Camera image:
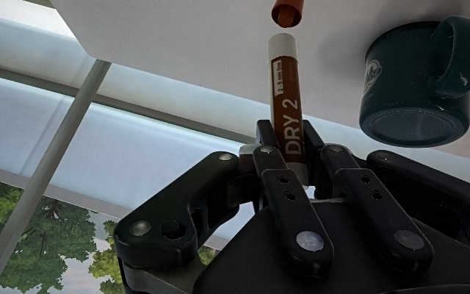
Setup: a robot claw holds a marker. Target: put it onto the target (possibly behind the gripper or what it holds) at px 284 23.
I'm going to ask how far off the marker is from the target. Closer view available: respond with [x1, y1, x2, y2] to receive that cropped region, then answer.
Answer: [240, 0, 340, 100]
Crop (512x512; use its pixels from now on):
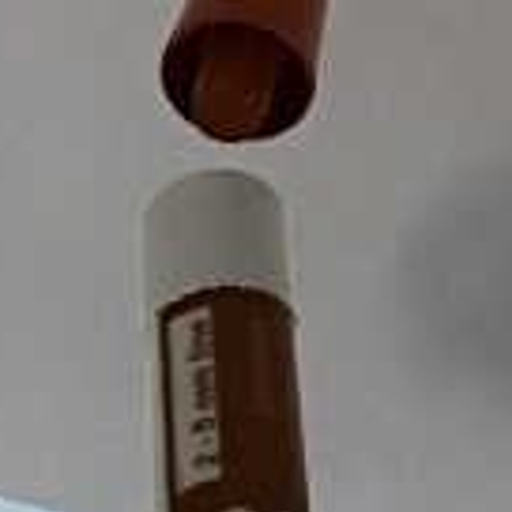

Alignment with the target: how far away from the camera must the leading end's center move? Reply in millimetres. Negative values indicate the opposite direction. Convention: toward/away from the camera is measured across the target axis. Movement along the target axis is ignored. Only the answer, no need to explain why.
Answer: -5.1

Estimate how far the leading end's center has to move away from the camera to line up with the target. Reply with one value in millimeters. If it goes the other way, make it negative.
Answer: -5.1

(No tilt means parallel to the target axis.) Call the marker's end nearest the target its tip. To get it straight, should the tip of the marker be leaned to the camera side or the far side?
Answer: Lean it 3° to the camera side.

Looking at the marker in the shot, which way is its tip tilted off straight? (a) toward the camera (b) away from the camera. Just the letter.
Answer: b
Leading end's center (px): (211, 220)
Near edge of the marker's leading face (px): (226, 164)
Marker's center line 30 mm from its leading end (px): (227, 433)
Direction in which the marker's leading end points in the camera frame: [0.00, -0.93, 0.38]
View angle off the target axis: 47 deg
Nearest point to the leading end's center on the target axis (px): (205, 186)
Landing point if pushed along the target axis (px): (230, 152)
